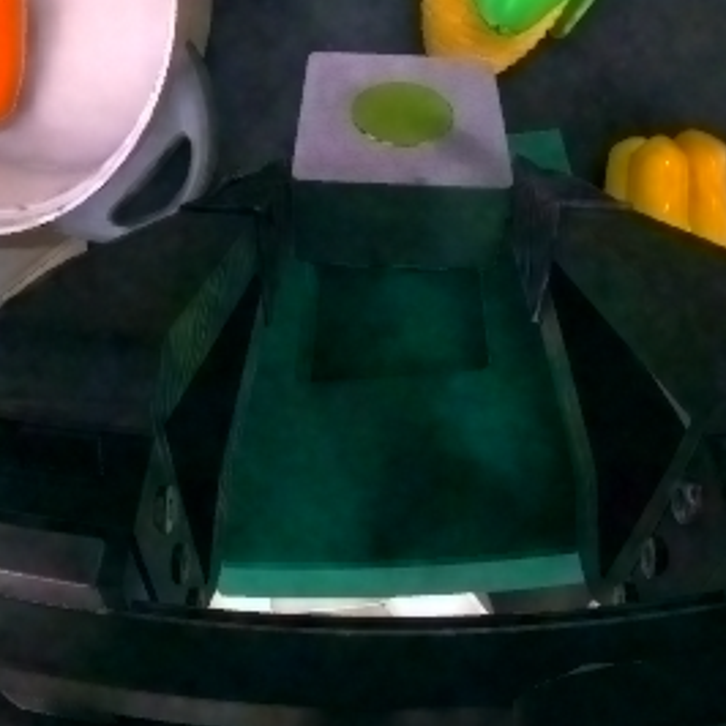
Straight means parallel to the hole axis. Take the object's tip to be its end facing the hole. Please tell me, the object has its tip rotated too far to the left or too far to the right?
Too far to the left.
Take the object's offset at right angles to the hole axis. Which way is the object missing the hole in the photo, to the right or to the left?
It's missing it to the right.
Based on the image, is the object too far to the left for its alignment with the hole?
No
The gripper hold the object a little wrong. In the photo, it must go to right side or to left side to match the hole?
Left side
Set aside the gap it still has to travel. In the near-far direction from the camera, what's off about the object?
It's too far from the camera.
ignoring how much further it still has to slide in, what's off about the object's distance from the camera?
it's too far
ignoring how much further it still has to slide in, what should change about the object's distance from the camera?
make it closer
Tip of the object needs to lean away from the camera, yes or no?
No
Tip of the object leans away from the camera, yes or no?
Yes
